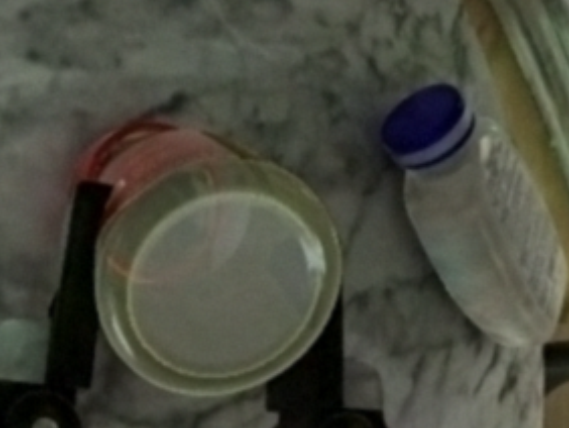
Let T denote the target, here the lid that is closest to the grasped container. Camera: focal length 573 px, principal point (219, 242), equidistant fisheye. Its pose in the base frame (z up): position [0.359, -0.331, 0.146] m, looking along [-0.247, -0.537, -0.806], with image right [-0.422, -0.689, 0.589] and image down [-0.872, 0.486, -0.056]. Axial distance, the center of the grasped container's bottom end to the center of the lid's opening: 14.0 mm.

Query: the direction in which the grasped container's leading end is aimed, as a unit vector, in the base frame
[0.18, -0.46, -0.87]

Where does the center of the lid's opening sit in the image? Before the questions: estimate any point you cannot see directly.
(160, 200)

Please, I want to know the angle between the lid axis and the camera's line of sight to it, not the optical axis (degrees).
31

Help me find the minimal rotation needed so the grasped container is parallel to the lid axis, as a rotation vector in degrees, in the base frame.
[28, 11, 0]

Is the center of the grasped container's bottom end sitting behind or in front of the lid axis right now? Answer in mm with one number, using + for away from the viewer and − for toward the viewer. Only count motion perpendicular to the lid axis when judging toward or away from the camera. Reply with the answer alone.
-6

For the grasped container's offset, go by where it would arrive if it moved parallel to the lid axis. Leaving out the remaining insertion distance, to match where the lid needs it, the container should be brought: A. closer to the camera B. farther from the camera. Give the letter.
B

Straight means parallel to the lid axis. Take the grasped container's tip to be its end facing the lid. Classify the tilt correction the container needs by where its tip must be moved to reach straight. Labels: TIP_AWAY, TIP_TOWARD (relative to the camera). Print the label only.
TIP_TOWARD

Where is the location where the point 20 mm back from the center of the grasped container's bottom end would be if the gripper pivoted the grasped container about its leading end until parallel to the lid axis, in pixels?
(220, 202)

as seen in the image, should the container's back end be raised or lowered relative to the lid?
it should be raised.

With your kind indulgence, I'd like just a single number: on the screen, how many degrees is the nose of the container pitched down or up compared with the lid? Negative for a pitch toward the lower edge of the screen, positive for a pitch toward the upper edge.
+18°

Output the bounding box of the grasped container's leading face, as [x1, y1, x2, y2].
[89, 129, 250, 286]

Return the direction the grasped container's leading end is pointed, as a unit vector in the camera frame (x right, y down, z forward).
[-0.27, -0.33, 0.90]

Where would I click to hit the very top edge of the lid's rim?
(145, 127)

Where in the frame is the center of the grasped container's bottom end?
(172, 211)

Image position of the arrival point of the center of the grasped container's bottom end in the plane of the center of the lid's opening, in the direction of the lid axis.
(144, 216)

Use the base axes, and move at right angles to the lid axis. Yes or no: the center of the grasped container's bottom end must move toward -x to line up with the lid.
no

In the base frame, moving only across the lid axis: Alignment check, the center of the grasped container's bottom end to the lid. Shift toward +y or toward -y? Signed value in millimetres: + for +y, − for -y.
-7
